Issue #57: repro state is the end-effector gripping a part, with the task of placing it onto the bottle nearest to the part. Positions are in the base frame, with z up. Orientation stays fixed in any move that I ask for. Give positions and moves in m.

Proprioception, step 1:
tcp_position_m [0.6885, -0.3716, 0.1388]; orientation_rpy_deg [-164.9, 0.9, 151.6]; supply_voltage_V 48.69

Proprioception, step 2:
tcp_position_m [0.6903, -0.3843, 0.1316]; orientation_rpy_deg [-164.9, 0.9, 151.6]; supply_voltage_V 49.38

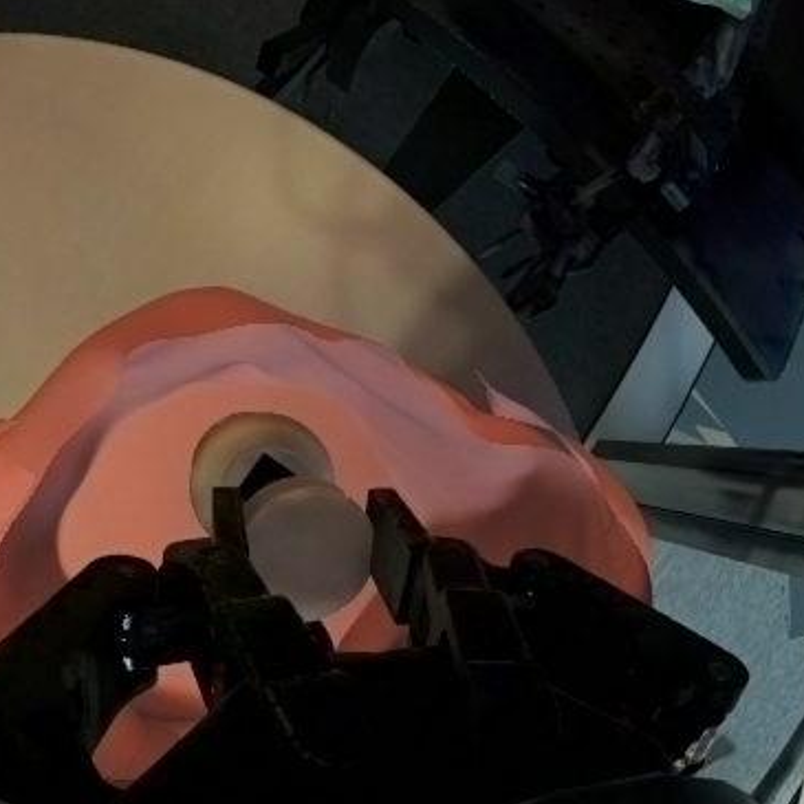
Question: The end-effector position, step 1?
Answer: [0.6885, -0.3716, 0.1388]
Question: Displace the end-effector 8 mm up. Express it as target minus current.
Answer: [0.0000, 0.0000, 0.0080]
